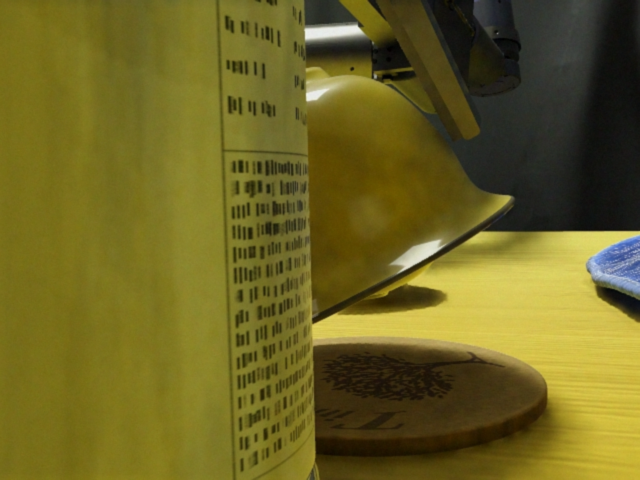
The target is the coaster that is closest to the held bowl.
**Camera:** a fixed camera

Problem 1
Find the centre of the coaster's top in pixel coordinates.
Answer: [368, 373]
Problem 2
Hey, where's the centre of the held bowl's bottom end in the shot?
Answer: [363, 277]
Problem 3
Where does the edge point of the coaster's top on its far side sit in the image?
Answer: [367, 335]
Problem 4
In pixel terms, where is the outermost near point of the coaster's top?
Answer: [370, 438]
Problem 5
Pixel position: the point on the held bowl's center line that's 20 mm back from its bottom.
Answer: [330, 213]
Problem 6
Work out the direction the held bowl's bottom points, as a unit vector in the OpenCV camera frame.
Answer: [0.46, 0.89, 0.02]
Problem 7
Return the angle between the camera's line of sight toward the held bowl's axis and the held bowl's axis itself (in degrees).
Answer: 84
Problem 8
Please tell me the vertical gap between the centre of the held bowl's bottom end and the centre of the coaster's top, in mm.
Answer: 27.2
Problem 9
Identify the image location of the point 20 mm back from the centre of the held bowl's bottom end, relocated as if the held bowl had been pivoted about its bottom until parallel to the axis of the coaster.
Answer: [362, 205]
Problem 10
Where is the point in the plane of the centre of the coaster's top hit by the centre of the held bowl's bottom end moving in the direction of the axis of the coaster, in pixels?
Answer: [365, 373]
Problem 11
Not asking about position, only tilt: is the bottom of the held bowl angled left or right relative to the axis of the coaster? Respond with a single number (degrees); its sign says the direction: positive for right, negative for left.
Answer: +26
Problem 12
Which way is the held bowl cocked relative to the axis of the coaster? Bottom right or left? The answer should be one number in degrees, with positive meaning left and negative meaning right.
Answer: -26
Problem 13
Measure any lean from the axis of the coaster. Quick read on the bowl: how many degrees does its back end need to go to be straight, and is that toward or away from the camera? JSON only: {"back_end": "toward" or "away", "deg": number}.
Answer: {"back_end": "toward", "deg": 2}
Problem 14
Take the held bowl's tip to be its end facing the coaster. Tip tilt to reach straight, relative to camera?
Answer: 2° away from the camera.
